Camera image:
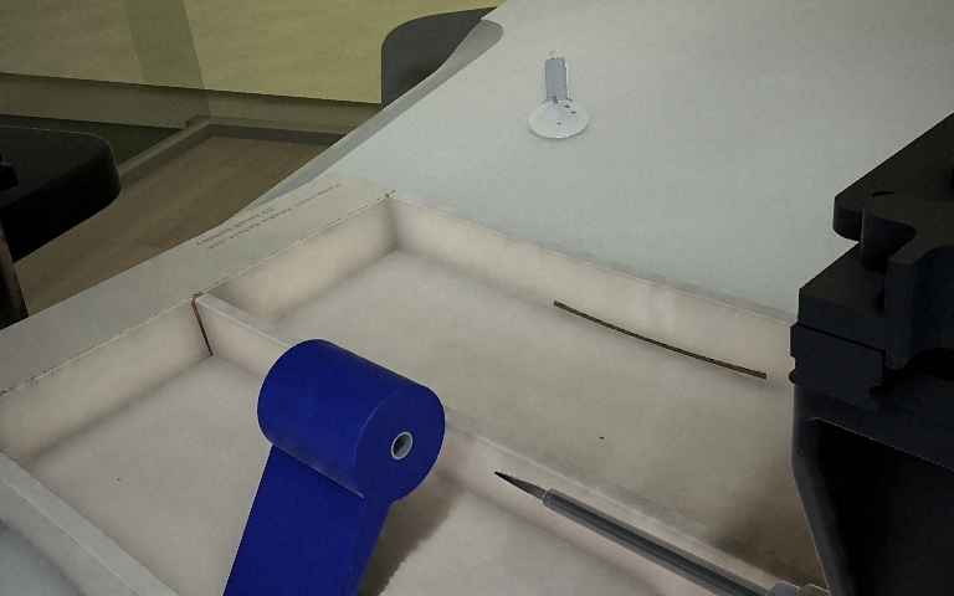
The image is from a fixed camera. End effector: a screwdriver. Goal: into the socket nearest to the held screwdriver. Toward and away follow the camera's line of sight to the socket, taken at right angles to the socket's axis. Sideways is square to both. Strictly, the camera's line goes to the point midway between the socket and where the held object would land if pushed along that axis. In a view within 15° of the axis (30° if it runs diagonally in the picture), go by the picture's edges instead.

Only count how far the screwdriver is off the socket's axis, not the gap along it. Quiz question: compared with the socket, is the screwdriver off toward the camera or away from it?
Away from it
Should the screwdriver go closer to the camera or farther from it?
Closer
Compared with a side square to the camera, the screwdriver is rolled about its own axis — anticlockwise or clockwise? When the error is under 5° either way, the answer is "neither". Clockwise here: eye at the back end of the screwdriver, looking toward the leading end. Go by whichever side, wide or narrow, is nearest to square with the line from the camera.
anticlockwise
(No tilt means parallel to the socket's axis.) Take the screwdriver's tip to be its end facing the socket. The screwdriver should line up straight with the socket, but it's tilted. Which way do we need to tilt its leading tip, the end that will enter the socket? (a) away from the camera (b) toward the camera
b
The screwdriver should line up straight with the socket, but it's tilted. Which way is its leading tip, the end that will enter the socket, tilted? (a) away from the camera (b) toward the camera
a
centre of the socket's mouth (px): (401, 445)
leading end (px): (498, 472)
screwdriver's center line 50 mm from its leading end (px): (693, 569)
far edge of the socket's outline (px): (408, 448)
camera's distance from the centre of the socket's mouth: 23.1 cm
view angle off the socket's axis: 51°
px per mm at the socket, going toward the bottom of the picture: 4.6
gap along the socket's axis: 20.0 mm
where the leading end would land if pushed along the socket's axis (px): (433, 439)
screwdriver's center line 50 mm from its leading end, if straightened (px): (700, 575)
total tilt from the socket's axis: 4°
